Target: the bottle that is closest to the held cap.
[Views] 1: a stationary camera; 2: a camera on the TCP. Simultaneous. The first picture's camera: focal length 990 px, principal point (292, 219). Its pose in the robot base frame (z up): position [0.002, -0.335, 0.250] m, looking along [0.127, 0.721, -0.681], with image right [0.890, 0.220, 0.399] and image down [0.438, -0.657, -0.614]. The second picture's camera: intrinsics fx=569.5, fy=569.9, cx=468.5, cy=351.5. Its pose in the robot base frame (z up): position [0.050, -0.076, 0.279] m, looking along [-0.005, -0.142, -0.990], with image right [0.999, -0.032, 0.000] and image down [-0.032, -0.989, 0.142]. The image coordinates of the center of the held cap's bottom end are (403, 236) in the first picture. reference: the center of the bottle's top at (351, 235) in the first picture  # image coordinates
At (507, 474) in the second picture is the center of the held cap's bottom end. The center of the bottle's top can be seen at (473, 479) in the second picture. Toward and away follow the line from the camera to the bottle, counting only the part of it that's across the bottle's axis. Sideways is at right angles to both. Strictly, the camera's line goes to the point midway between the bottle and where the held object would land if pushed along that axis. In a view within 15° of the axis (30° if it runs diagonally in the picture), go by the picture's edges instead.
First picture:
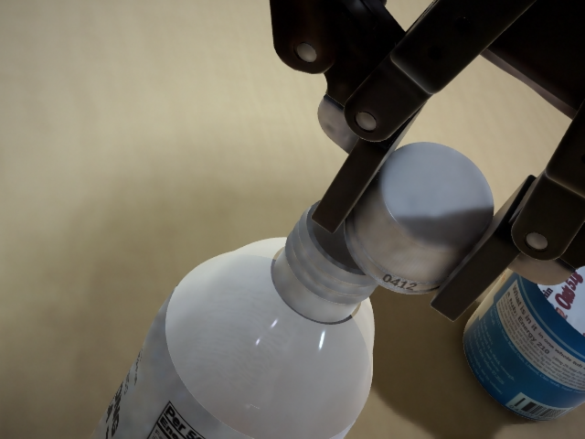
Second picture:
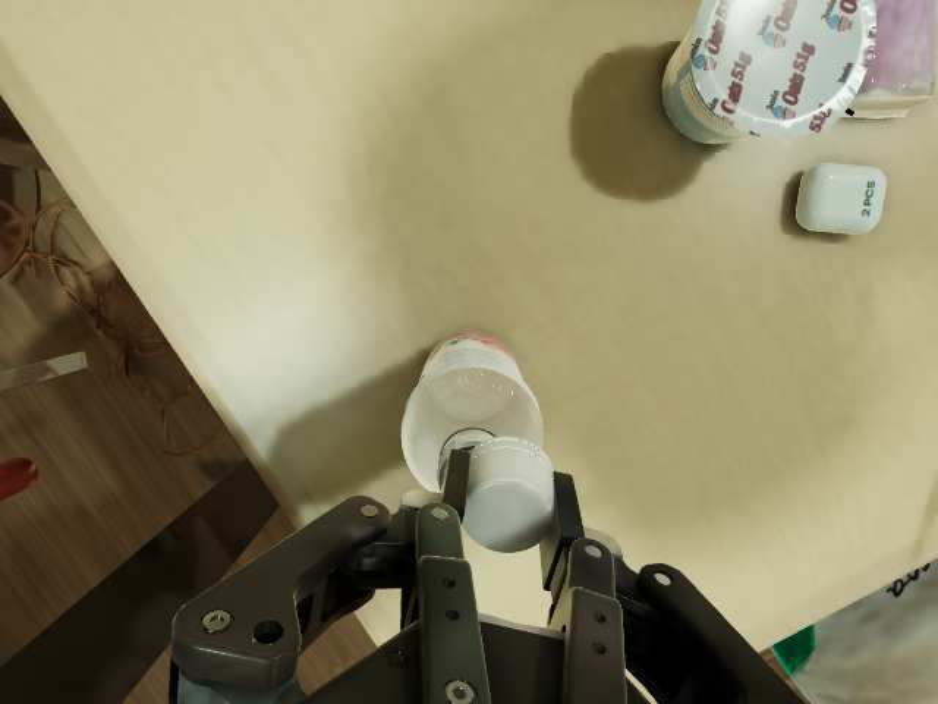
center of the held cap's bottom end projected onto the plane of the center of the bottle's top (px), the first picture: (394, 248)
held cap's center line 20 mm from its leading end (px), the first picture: (432, 199)
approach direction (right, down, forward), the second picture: [0.00, -0.14, 0.99]
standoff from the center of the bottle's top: 4.9 mm
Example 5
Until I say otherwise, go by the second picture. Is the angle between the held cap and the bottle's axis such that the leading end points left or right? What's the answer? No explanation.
right
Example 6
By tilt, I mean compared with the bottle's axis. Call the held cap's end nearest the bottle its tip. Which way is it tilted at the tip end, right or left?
right
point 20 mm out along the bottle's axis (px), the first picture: (387, 185)
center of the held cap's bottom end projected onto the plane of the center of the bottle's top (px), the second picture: (506, 470)
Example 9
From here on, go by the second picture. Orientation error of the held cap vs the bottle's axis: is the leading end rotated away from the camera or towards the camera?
towards
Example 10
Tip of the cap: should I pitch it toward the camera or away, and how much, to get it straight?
Away, 15°
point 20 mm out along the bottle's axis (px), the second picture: (473, 501)
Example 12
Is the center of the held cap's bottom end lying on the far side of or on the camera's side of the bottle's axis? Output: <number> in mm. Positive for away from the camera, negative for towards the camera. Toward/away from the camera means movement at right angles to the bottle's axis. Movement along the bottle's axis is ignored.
-2.2
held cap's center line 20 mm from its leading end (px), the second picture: (506, 511)
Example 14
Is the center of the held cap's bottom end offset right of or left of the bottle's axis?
right
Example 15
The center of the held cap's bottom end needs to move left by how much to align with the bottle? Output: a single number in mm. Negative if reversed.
+12.4
